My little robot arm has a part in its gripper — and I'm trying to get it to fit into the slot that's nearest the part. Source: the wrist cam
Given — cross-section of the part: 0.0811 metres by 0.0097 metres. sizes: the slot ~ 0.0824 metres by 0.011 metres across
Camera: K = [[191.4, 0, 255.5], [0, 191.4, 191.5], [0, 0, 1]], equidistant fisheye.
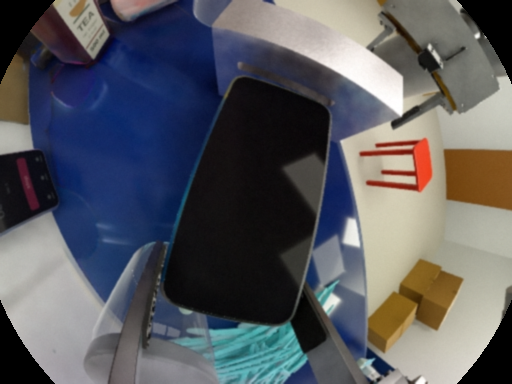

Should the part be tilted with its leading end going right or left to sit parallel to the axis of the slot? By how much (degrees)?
Right, 4°
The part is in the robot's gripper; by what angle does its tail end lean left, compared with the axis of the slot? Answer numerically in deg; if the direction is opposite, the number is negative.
-4
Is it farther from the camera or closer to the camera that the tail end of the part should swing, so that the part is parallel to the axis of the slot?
Farther
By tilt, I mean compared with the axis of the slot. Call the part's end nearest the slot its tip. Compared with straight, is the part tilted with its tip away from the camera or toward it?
It's tilted with its tip away from the camera.
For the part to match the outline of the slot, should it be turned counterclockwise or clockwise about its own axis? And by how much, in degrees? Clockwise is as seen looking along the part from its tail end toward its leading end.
Clockwise, 1°
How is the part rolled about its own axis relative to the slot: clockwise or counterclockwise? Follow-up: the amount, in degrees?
Counterclockwise, 1°
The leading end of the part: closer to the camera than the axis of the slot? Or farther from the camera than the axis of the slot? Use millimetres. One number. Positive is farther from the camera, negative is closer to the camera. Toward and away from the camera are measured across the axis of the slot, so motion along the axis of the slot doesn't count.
2.2
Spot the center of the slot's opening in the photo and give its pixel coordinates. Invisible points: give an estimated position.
(287, 82)
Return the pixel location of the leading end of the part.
(284, 91)
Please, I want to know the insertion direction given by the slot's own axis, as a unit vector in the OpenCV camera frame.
[0.34, -0.94, 0.01]
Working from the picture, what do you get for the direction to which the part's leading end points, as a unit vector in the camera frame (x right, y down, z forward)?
[0.25, -0.94, 0.25]
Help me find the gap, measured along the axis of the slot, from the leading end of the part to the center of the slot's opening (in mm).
7.1 mm
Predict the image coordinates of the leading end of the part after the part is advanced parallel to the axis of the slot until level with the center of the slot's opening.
(287, 84)
